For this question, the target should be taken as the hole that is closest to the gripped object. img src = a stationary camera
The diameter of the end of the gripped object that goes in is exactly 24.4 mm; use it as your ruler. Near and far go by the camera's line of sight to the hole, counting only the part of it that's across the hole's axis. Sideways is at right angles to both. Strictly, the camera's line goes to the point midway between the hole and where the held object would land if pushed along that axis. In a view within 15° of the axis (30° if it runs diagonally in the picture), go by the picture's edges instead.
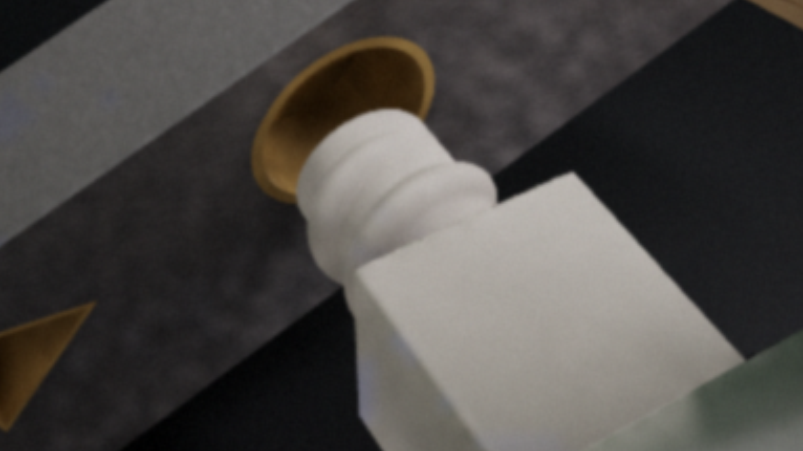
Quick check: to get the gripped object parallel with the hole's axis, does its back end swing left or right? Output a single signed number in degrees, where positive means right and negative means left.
1
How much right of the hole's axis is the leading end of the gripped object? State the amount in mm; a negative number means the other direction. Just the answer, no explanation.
-2
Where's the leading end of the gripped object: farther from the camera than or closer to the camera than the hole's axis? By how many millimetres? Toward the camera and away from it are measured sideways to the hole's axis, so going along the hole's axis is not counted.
3 mm closer
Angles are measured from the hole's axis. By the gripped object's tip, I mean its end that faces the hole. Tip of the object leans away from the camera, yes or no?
Yes
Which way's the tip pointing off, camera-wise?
Away from the camera.
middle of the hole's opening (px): (346, 123)
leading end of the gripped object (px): (361, 166)
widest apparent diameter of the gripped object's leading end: 150 px
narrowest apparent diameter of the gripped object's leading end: 91 px
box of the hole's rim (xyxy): [263, 46, 424, 194]
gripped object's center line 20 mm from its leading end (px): (439, 267)
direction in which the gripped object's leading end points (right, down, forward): [-0.53, -0.64, 0.55]
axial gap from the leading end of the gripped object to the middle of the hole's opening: 9 mm
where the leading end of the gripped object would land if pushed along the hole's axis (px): (325, 123)
